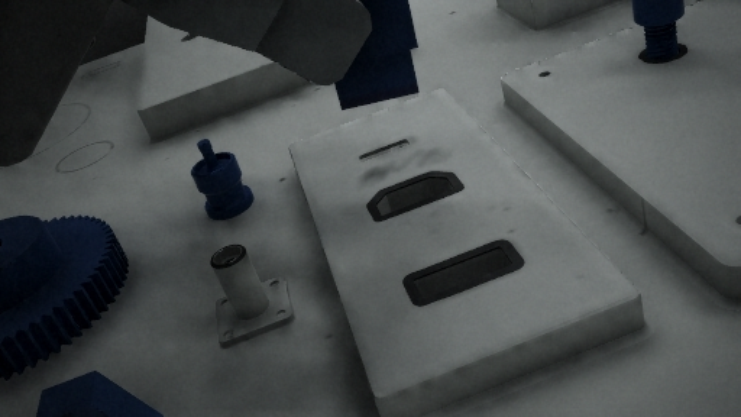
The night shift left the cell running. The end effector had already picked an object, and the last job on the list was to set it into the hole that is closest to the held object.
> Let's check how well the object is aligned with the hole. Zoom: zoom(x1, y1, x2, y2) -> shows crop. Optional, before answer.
zoom(240, 50, 500, 310)
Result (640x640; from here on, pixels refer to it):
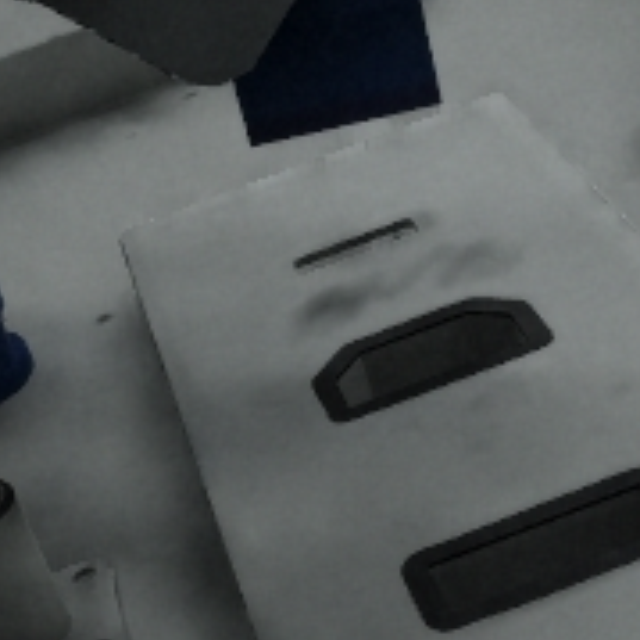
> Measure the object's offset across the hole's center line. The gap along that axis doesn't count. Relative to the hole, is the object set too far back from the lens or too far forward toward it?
Too far back from the lens, 1.7 mm.
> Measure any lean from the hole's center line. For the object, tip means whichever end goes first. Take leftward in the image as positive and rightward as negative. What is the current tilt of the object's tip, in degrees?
3°
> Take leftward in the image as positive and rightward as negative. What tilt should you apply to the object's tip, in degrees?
-3°
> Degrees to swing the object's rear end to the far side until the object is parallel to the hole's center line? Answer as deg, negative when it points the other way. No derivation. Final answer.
0
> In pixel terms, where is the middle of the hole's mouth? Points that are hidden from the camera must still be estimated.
[425, 352]
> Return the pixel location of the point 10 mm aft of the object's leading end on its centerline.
[320, 8]
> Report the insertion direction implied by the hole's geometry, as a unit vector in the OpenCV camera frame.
[0.28, 0.82, 0.50]
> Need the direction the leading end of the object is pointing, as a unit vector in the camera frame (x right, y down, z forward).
[0.22, 0.84, 0.50]
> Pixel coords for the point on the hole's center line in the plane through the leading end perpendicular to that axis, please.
[353, 115]
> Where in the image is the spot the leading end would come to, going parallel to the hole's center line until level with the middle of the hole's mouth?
[417, 345]
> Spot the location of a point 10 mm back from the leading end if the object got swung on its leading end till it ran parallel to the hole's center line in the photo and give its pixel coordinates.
[314, 10]
